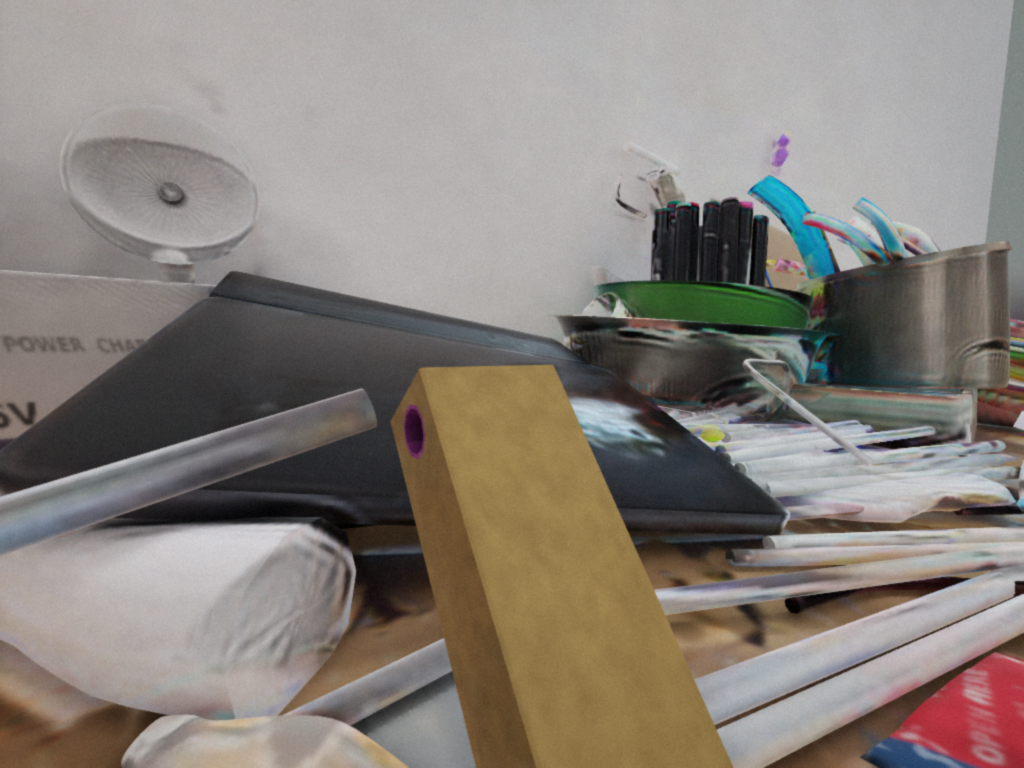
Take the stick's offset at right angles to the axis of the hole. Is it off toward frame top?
Yes
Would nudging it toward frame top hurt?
Yes
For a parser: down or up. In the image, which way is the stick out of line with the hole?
up
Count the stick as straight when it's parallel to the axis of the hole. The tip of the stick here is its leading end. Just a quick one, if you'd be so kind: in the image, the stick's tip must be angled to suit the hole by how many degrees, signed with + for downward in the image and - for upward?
+14.1°
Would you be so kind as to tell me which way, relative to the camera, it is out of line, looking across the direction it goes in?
Away from the camera
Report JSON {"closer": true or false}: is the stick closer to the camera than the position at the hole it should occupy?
{"closer": false}
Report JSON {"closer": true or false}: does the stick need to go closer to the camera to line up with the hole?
{"closer": true}
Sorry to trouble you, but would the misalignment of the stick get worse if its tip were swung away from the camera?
No
